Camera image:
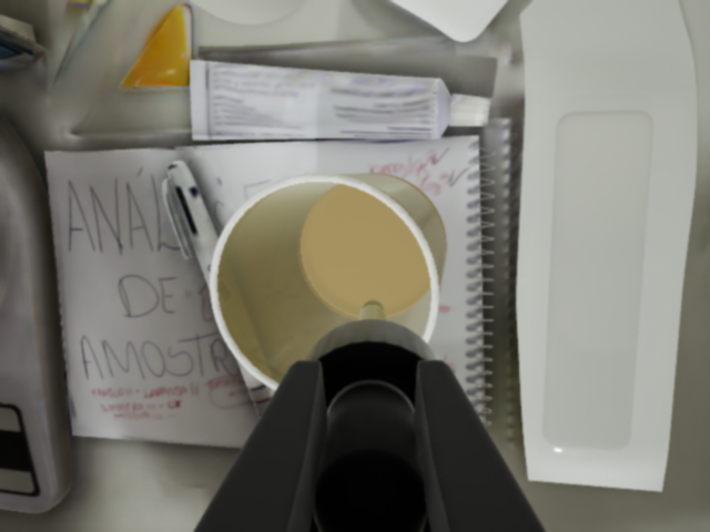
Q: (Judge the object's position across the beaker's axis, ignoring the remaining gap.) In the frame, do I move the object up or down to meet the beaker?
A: up
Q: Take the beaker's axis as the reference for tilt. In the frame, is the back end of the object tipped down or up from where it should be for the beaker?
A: up
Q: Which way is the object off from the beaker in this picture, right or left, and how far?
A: Right, 16.5 mm
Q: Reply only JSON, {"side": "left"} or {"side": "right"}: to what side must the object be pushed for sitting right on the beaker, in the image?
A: {"side": "left"}
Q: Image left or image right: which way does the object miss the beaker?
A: Image right
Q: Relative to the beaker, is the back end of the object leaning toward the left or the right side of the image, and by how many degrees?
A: Toward the right side, 9 degrees
